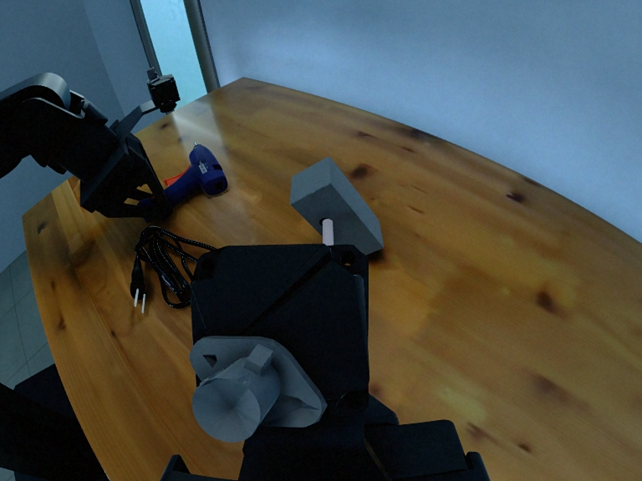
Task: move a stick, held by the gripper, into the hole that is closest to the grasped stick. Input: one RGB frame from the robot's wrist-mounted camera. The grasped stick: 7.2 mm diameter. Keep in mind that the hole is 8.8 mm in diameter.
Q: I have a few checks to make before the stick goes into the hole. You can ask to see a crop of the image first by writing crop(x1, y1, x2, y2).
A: crop(280, 170, 380, 270)
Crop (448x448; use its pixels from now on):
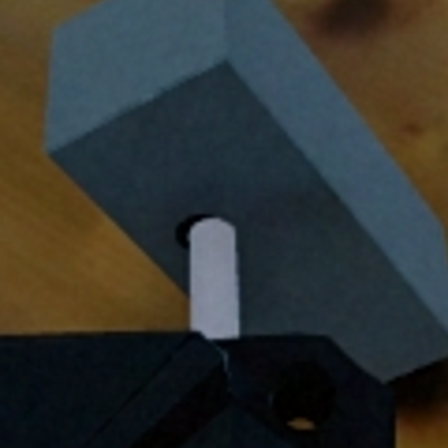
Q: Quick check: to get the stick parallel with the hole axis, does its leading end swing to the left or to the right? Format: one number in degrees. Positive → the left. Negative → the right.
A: 0
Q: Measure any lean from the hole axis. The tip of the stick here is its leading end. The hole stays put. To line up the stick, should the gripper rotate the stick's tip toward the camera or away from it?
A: Rotate the tip 7° away from the camera.
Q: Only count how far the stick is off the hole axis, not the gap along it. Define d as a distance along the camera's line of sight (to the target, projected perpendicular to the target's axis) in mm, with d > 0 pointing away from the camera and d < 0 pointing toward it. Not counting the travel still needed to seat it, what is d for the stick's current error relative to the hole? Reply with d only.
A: -6.2
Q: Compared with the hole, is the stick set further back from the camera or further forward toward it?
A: Further forward
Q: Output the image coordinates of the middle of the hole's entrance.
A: (201, 233)
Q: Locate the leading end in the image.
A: (212, 231)
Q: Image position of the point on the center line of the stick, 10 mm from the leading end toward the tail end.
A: (213, 283)
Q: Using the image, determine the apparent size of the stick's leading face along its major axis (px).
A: 45 px
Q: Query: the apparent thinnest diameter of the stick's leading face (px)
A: 28 px
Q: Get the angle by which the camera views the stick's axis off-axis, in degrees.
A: 52°
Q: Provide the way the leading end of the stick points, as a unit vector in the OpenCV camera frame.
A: [-0.01, -0.82, 0.57]
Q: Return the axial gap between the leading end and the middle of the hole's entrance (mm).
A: 5.7 mm
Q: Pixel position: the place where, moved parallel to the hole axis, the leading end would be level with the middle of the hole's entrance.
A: (211, 206)
